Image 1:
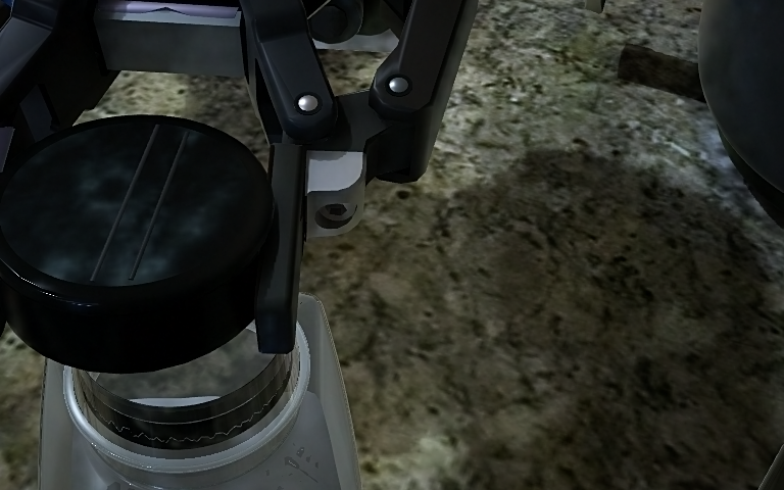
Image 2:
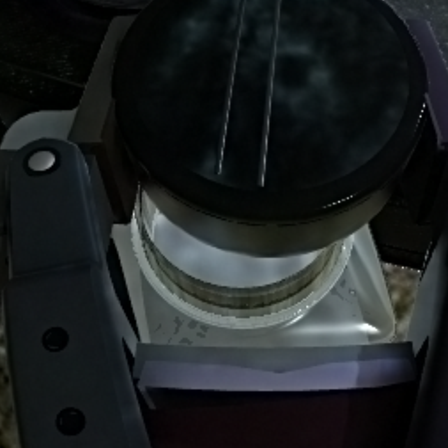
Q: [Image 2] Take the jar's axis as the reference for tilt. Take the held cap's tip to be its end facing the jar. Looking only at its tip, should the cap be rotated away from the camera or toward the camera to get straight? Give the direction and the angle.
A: Toward the camera, 2°
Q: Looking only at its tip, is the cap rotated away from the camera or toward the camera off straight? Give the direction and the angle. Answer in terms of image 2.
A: Away from the camera, 2°
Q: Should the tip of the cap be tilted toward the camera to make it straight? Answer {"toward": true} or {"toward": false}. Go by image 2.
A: {"toward": true}
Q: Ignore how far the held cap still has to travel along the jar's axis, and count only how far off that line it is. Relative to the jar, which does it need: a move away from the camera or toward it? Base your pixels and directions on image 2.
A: toward
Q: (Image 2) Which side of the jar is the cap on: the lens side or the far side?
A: the far side
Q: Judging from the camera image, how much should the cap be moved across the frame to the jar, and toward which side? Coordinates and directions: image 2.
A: 6 mm toward the left
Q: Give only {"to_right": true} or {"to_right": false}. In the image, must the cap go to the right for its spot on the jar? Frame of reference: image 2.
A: {"to_right": false}
